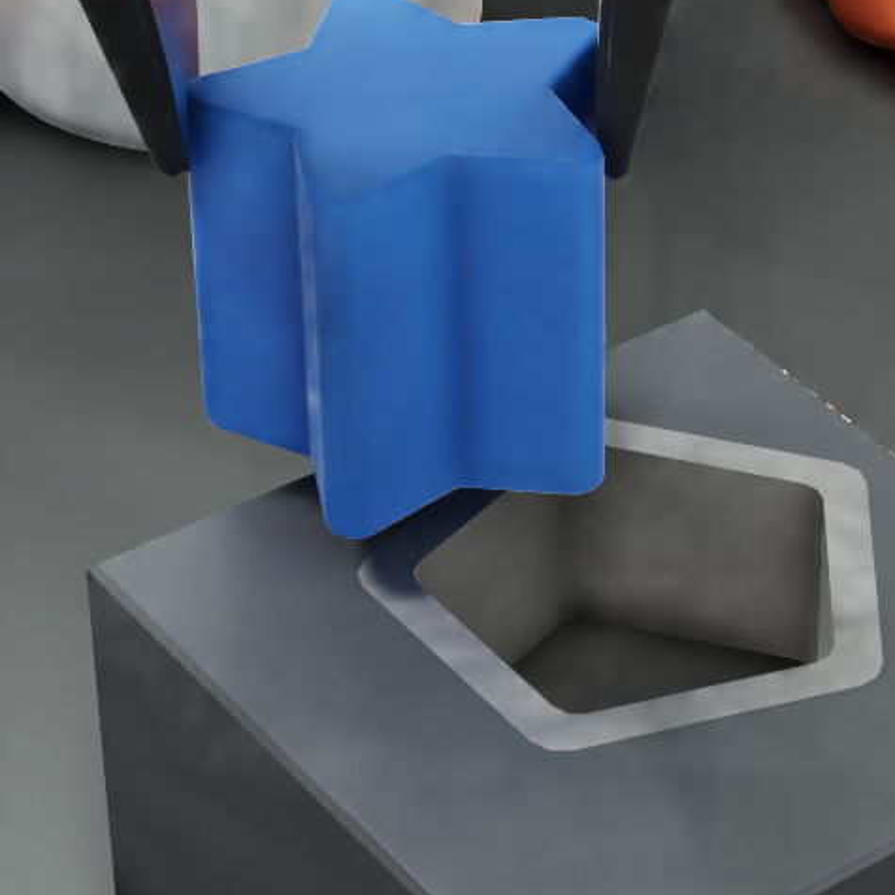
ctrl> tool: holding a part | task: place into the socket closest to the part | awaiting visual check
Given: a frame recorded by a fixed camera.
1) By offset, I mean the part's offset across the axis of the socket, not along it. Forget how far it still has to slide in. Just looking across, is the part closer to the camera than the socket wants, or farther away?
farther away
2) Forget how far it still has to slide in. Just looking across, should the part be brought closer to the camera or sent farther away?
closer
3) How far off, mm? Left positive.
21.9 mm
